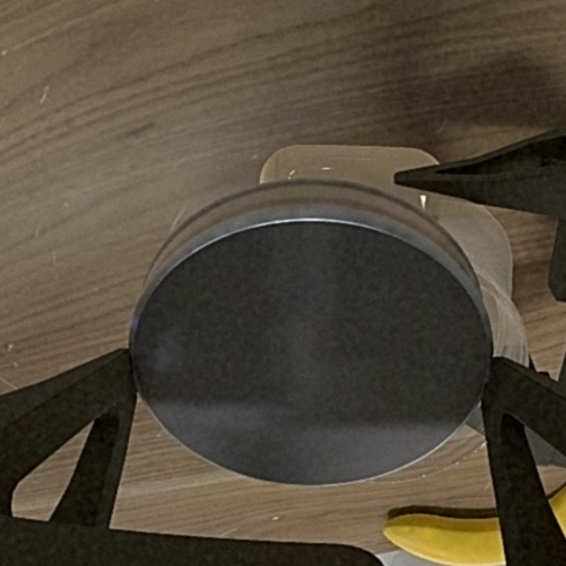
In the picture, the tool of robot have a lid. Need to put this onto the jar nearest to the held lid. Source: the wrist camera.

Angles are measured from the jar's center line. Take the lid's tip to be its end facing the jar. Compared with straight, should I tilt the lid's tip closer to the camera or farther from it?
Farther from the camera.
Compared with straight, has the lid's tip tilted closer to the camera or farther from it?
Closer to the camera.
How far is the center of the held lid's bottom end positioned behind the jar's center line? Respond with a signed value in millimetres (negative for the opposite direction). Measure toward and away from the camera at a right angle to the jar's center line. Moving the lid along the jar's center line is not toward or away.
-28.9
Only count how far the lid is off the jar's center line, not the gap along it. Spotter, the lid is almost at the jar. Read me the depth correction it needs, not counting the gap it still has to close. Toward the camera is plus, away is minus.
-28.9 mm
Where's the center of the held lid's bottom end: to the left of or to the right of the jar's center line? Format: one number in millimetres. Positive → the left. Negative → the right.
20.5
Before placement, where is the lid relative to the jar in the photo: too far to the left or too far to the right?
It's too far to the left.
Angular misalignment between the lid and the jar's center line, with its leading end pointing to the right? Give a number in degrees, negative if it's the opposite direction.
6
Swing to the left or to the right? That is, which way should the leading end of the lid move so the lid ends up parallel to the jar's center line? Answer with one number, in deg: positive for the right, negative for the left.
-6
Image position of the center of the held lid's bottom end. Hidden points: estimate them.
(311, 338)
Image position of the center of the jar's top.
(401, 390)
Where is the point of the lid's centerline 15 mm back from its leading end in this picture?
(310, 380)
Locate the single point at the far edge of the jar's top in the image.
(416, 480)
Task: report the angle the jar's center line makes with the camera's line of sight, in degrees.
39°
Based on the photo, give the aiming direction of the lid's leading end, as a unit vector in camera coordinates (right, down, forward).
[0.03, -0.69, 0.72]
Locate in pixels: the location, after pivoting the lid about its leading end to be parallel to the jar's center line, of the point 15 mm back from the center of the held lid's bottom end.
(314, 373)
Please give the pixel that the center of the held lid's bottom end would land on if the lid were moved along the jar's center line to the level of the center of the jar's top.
(309, 321)
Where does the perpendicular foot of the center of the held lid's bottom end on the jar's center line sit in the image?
(407, 407)
